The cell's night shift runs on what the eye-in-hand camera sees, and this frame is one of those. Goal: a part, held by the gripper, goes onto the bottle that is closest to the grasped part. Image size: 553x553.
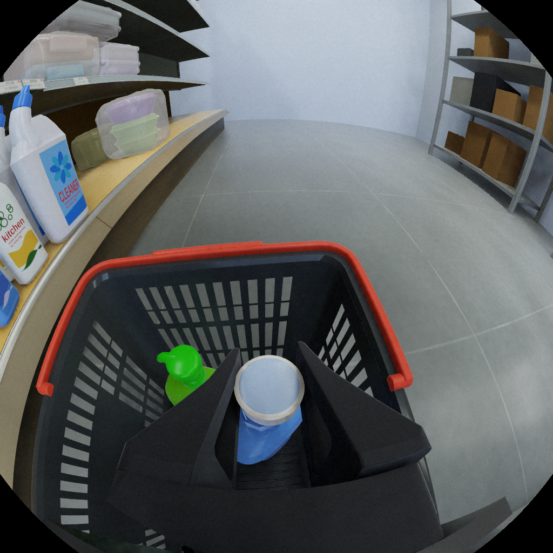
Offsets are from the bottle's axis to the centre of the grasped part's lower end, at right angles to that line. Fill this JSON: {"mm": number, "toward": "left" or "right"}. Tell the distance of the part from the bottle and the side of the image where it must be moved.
{"mm": 6, "toward": "left"}

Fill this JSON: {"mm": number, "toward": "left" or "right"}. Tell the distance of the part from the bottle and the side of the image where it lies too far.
{"mm": 6, "toward": "right"}

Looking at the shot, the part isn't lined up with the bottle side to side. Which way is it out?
Right
